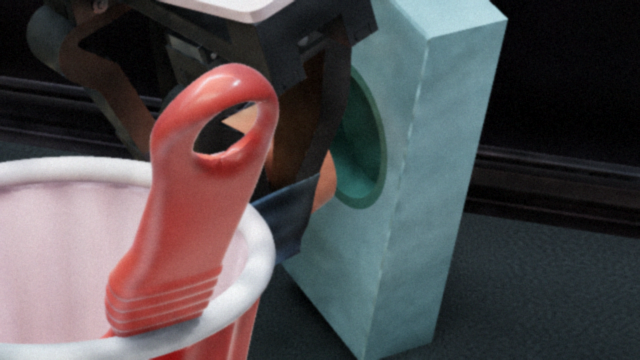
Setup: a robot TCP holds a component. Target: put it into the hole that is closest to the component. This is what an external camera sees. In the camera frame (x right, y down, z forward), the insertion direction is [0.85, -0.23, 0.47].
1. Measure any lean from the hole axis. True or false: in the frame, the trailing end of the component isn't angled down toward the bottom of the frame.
False
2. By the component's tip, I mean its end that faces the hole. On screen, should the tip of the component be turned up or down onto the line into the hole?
down
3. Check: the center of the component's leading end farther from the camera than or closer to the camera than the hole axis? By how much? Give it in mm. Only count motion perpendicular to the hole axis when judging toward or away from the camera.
farther, 6.3 mm
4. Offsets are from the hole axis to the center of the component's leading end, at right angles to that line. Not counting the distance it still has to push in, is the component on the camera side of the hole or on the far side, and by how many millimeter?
On the far side, 6.3 mm.
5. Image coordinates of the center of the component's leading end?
(300, 149)
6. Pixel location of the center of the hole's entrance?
(343, 132)
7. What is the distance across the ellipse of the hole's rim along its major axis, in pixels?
135 px
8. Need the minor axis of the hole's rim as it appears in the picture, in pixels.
66 px
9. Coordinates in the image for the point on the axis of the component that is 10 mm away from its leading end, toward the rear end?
(274, 163)
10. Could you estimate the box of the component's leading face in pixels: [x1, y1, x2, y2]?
[263, 95, 338, 201]
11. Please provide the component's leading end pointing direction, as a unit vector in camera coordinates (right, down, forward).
[0.77, -0.45, 0.44]
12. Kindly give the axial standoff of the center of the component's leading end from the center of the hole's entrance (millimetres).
12.7 mm
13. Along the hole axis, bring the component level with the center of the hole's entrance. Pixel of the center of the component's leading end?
(335, 139)
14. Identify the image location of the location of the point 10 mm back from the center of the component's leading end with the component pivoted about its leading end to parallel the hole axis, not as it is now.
(271, 156)
